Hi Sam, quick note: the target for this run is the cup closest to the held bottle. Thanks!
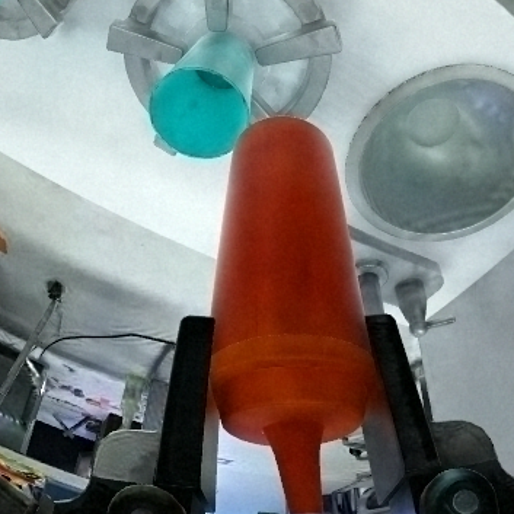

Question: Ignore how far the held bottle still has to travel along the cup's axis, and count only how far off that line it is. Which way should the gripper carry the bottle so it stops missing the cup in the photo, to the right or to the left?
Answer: It should carry it to the left.

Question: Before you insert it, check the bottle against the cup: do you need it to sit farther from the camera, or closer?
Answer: Farther

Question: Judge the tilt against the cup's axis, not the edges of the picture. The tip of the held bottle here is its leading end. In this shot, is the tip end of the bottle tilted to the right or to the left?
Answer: It's tilted to the left.

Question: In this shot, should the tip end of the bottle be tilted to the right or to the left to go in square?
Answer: It should be tilted to the right.

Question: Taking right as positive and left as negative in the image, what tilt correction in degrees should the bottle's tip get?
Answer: 2°
